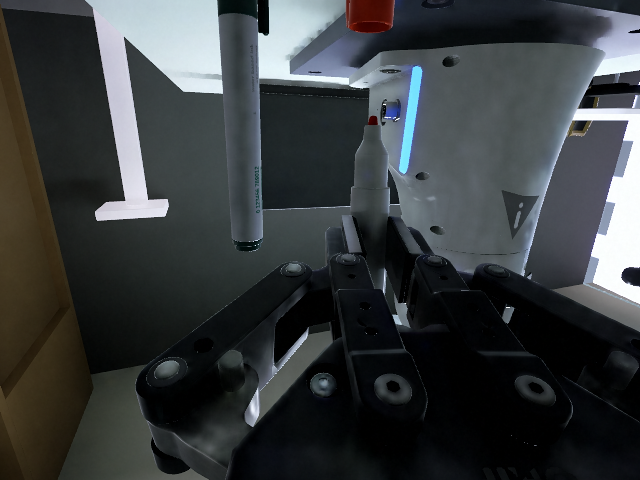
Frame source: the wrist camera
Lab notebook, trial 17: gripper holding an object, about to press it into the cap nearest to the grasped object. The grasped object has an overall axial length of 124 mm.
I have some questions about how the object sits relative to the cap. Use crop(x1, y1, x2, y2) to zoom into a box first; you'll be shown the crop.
crop(260, 0, 470, 210)
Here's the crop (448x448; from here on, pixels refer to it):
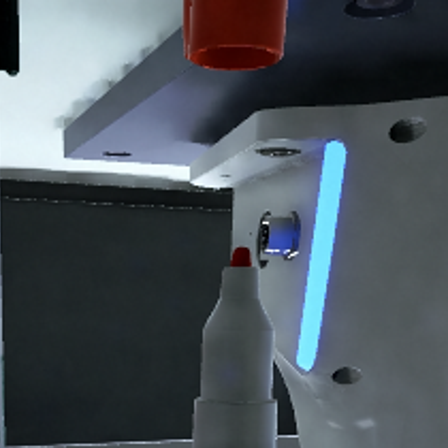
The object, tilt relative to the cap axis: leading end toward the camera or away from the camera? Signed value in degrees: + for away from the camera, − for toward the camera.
4
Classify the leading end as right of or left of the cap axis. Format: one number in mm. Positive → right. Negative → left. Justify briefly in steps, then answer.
Leading end at (241, 246), cap at (234, 57)
Gap along the axis ≈ 31.6 mm
Pushed straight in, it lands at (252, 64)
Its miss has a component of 17.9 px right
Scale that way ≈ 5.56 px/mm
Offset = 17.9 / 5.56 = 3.2 mm
Answer: 3.2
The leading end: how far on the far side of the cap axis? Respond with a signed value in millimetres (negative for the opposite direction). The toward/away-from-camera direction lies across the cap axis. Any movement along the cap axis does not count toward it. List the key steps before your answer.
Leading end at (241, 246), cap at (234, 57)
Gap along the axis ≈ 31.6 mm
Pushed straight in, it lands at (252, 64)
Its miss has a component of 7.4 px away from the camera
Scale that way ≈ 1.5 px/mm
Offset = 7.4 / 1.5 = 4.9 mm
Answer: 4.9
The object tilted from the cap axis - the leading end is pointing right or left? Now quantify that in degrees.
left, 1°
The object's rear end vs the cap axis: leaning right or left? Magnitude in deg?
right, 1°
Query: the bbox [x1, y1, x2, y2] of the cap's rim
[194, 45, 276, 68]
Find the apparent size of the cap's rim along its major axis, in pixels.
82 px
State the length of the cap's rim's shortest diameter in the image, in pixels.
23 px
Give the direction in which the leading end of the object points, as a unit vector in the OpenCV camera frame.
[0.01, -0.97, -0.24]
